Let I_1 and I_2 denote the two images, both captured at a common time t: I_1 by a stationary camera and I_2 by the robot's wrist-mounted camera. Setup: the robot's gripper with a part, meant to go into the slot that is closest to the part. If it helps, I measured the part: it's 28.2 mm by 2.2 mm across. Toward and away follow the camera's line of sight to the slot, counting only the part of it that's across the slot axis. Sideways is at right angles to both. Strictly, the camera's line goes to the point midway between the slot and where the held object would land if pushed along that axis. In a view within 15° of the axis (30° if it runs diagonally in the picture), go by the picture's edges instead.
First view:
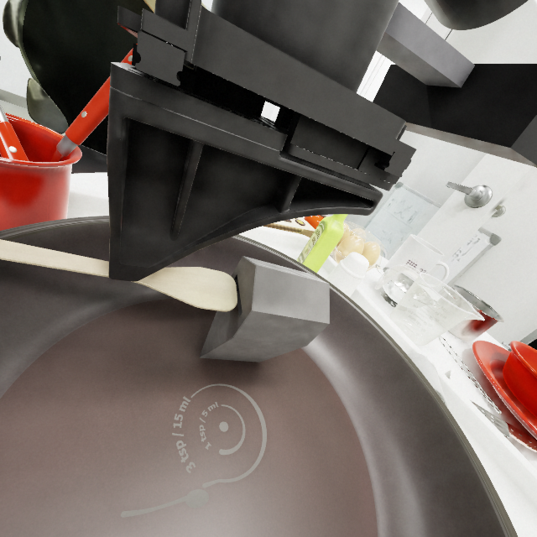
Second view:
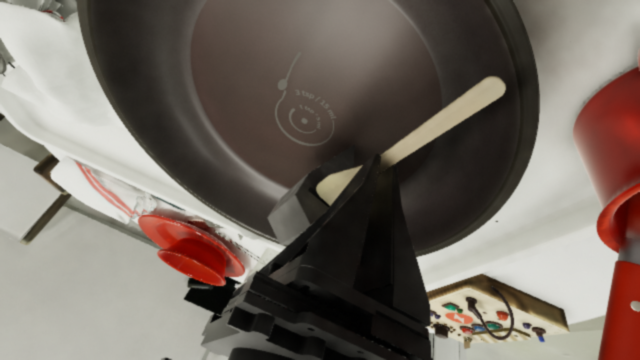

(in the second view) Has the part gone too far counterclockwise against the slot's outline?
No
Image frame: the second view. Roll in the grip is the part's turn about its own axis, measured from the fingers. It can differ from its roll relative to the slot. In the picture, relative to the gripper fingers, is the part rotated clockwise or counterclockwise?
It's rotated clockwise.
